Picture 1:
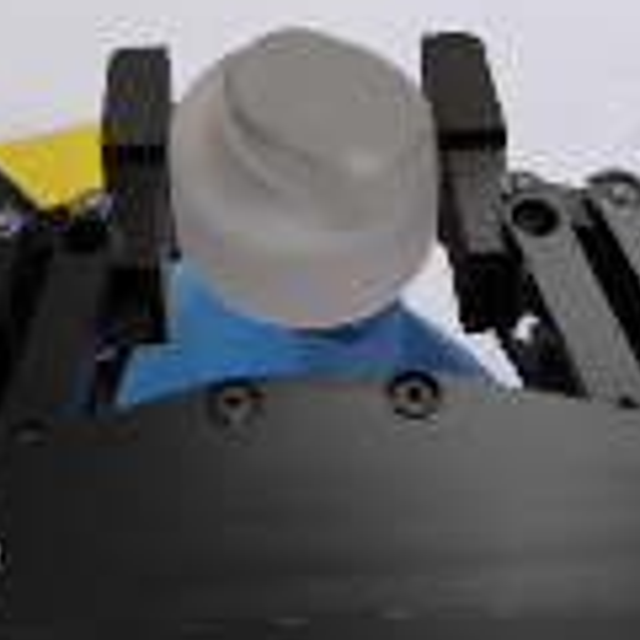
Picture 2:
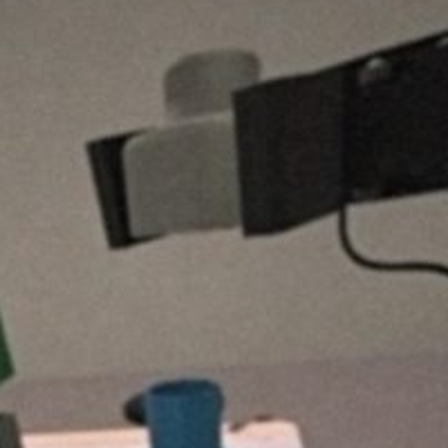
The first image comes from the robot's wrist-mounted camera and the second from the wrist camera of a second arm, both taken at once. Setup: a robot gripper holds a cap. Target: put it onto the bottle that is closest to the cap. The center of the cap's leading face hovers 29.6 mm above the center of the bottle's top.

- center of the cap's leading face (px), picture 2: (215, 229)
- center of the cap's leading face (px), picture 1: (305, 207)
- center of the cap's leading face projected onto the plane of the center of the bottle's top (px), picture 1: (310, 346)

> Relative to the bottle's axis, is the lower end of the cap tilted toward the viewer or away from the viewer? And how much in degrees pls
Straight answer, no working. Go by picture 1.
1° away
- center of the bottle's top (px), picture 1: (340, 293)

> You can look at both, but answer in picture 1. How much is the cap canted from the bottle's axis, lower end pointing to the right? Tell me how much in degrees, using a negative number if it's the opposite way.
0

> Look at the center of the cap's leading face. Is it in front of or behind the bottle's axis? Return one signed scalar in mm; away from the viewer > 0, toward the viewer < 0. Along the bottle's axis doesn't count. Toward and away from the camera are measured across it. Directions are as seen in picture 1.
-8

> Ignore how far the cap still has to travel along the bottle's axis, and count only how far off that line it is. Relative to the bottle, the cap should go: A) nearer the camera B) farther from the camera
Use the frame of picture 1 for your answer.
B
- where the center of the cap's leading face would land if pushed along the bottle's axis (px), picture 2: (219, 382)
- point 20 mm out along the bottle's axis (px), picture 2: (174, 289)
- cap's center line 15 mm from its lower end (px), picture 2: (212, 130)
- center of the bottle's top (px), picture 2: (181, 388)
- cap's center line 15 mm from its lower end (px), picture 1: (302, 127)
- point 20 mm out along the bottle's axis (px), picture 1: (339, 202)

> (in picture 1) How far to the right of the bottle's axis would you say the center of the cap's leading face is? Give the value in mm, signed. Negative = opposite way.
-4

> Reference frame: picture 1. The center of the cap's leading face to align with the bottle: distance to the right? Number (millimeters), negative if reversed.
+4

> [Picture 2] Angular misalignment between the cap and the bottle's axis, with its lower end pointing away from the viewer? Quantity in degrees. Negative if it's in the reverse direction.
0
